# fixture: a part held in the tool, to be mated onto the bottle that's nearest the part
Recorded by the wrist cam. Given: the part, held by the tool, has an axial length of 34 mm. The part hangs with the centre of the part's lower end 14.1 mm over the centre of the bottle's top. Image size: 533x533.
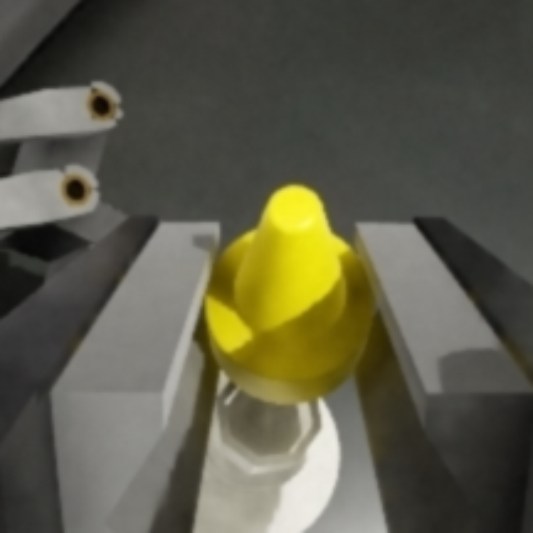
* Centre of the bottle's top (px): [269, 413]
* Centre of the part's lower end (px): [287, 330]
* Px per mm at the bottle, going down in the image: 7.0
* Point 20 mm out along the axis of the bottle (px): [292, 383]
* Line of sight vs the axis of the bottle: 13.1 deg
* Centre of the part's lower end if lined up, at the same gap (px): [284, 393]
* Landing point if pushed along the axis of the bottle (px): [272, 357]
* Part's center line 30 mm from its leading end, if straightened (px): [336, 249]
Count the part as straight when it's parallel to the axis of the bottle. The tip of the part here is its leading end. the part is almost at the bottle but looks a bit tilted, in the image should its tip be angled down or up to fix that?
its tip should be angled up.
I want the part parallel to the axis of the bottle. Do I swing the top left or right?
Right
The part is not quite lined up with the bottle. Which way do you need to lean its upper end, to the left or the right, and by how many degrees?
To the right, 8.0°
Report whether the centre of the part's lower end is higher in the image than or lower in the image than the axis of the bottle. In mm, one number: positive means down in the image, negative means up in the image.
-8.1
